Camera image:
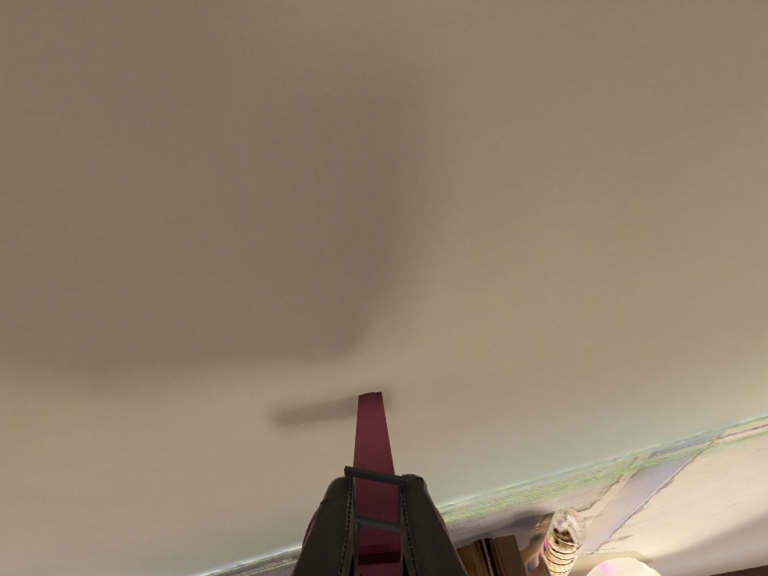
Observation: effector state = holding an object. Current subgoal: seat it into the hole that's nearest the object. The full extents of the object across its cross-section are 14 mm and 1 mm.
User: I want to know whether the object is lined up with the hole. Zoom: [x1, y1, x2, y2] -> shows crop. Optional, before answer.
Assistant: [310, 426, 460, 576]
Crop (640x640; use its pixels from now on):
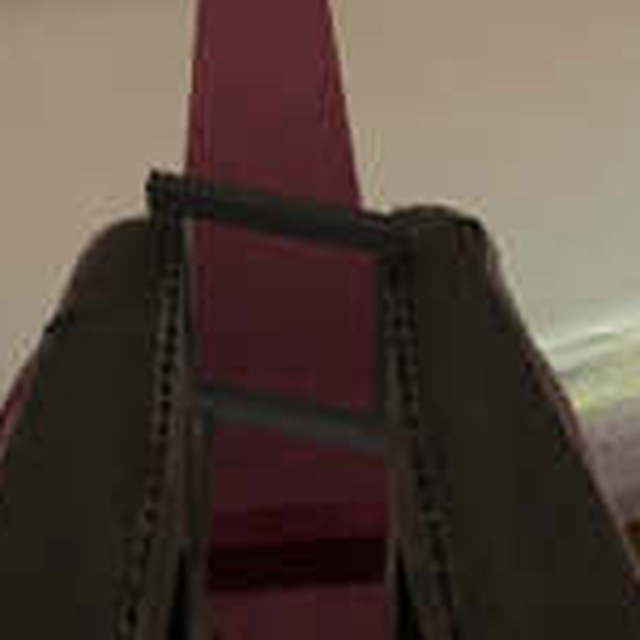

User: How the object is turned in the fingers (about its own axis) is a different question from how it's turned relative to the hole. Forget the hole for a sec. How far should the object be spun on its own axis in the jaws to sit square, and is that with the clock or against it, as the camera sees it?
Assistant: 14 degrees against the clock

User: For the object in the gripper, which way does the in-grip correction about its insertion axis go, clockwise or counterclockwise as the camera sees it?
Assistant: counterclockwise

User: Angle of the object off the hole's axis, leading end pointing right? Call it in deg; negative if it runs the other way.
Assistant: 1

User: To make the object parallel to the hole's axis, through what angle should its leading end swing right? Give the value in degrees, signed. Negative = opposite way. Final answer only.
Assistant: -1

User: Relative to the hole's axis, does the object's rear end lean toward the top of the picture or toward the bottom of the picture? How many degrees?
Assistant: Up, 18 deg

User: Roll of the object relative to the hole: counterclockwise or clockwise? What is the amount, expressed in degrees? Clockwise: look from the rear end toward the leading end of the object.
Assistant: Clockwise, 16 deg

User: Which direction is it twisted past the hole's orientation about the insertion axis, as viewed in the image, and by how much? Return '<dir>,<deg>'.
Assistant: clockwise,16

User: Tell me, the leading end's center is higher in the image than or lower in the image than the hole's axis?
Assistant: Higher

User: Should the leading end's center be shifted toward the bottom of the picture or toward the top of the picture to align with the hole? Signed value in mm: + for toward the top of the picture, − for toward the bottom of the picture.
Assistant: -1.9
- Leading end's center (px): [286, 425]
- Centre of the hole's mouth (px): [285, 546]
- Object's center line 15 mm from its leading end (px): [281, 252]
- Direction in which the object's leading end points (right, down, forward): [0.01, 0.88, 0.47]
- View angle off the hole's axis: 10 deg

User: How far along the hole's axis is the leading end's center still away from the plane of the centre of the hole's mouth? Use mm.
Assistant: Hard to tell from nearly end-on: probably 20 to 34 mm. A look from the side would settle it.
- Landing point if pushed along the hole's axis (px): [287, 512]
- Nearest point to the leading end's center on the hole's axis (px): [284, 464]
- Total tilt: 18 deg
